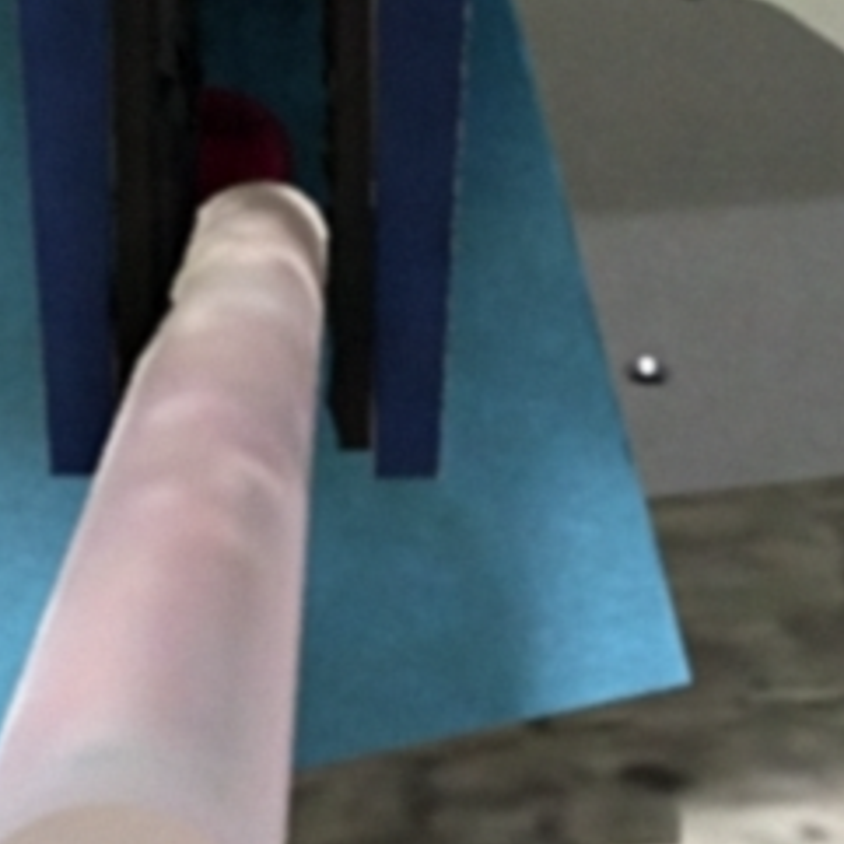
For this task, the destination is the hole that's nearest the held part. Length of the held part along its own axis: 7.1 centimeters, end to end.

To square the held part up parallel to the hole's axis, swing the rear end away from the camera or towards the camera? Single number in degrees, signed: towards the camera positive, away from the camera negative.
-8
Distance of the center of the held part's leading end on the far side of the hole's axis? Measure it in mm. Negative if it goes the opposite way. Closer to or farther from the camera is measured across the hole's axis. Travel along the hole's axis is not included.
2.6
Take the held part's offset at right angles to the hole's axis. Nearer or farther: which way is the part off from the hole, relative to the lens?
Farther
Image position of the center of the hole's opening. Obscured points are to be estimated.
(203, 168)
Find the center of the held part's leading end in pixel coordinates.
(255, 247)
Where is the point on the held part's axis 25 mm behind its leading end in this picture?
(227, 376)
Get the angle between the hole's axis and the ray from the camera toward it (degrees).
23
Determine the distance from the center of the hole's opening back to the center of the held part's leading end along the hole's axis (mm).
5.8
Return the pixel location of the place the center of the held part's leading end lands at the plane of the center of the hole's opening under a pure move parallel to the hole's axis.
(260, 213)
